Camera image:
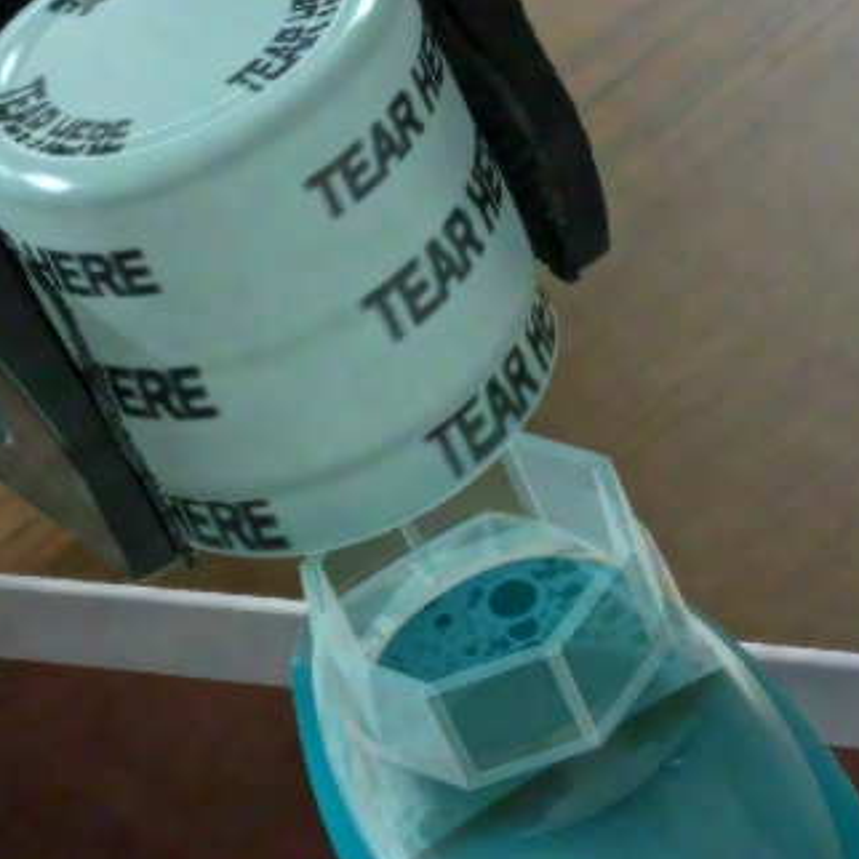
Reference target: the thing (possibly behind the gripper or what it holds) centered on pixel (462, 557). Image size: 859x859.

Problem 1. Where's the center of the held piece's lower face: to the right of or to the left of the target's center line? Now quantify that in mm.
Left, 2.8 mm
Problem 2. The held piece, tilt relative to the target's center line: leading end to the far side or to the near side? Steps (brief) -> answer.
Leading end at (347, 409)
30 mm back along its center line: (182, 66)
If it were straight, that would be at (192, 89)
The difference has a component of 27.5 px to the far side
At about 9.04 px/mm, that's 27.5 / 9.04 = 3.0 mm
Its back end leans asin(3.0 / 30) = 6° that way, so its leading end points to the near side
Final answer: Near side
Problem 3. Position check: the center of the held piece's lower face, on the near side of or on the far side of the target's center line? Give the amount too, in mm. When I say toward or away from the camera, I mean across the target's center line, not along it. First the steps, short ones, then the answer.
Leading end at (347, 409), target at (462, 557)
Gap along the axis ≈ 21.1 mm
Pushed straight on, it lands at (442, 604)
Its miss has a component of 33.2 px to the near side
Scale that way ≈ 9.42 px/mm
Offset = 33.2 / 9.42 = 3.5 mm
Final answer: Near side, 3.5 mm
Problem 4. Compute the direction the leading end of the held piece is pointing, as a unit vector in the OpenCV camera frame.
[0.36, 0.71, 0.60]
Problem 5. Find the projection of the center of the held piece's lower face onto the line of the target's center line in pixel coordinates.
(369, 361)
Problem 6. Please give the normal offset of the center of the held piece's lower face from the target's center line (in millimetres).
4.5 mm
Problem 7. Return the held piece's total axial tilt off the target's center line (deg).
6°
